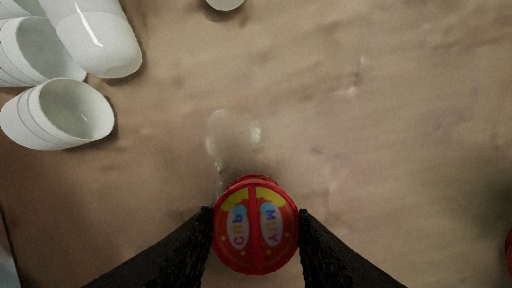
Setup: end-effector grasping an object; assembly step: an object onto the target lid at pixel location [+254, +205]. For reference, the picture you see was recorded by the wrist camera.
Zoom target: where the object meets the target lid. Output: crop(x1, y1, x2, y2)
crop(200, 120, 350, 270)
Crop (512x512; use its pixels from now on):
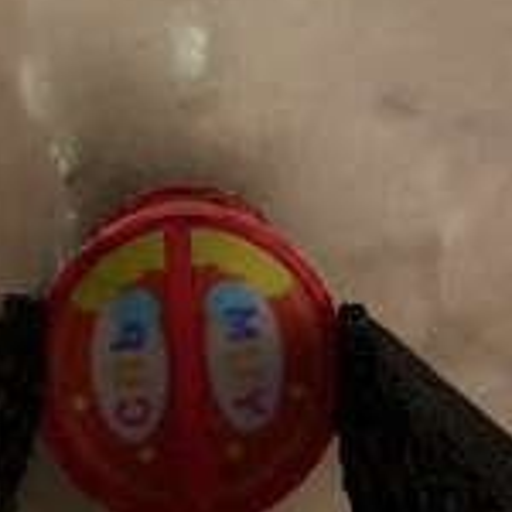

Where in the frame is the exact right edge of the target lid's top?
(294, 294)

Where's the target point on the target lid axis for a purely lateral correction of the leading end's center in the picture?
(184, 369)

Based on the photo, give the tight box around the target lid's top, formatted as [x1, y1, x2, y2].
[77, 184, 293, 402]

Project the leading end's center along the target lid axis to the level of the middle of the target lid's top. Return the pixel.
(188, 282)

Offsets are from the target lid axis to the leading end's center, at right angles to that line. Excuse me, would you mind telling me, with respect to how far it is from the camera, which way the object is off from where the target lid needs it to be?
Too near the camera

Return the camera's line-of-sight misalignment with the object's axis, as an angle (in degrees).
22 degrees

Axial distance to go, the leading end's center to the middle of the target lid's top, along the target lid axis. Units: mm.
38.4 mm

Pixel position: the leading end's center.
(188, 353)

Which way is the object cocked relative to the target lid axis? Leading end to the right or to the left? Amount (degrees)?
0 degrees

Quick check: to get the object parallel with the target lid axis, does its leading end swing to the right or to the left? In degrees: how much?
0 degrees

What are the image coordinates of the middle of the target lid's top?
(185, 293)
